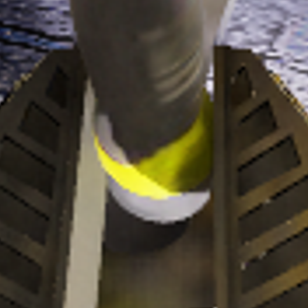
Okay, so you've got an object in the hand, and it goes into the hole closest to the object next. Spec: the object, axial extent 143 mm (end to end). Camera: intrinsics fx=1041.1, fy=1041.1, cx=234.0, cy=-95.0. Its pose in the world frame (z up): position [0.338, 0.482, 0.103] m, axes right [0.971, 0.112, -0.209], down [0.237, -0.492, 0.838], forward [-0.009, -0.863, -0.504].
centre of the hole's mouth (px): [132, 190]
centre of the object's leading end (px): [161, 171]
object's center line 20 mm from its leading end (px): [154, 120]
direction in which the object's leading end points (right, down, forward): [-0.02, 0.52, 0.86]
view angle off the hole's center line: 14°
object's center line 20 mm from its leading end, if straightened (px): [169, 125]
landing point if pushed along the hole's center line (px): [160, 173]
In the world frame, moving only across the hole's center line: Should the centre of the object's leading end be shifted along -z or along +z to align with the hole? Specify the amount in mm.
3 mm +z
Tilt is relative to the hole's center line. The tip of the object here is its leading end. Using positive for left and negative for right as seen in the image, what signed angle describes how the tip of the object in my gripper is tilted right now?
-5°
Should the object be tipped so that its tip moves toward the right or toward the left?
Its tip should move toward the left.
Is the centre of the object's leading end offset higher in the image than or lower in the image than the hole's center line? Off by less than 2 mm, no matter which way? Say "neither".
higher
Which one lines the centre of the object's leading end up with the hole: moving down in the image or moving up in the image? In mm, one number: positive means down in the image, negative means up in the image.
+2
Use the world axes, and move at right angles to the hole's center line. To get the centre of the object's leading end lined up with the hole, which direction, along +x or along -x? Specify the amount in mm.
3 mm -x
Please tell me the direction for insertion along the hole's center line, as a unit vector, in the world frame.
[0.00, -1.00, 0.00]
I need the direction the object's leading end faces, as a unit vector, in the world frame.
[0.09, -1.00, 0.01]
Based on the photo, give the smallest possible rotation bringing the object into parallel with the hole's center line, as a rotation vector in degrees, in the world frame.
[0, 0, -5]
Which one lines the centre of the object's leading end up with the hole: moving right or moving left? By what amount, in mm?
4 mm left
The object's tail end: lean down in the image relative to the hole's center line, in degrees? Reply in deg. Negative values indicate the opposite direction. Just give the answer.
-1
